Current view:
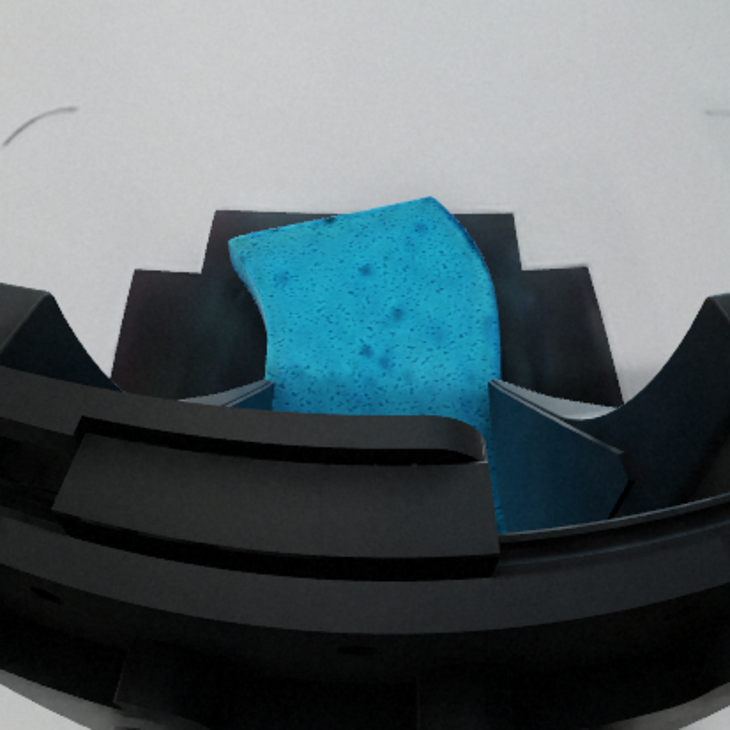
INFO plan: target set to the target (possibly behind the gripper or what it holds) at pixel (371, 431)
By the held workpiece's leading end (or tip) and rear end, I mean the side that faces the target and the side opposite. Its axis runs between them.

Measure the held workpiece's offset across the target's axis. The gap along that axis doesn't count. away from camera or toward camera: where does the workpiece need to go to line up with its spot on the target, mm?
toward camera, 8.5 mm

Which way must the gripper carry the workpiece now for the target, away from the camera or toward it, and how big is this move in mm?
Toward the camera, 8.5 mm.

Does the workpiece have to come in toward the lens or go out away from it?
in
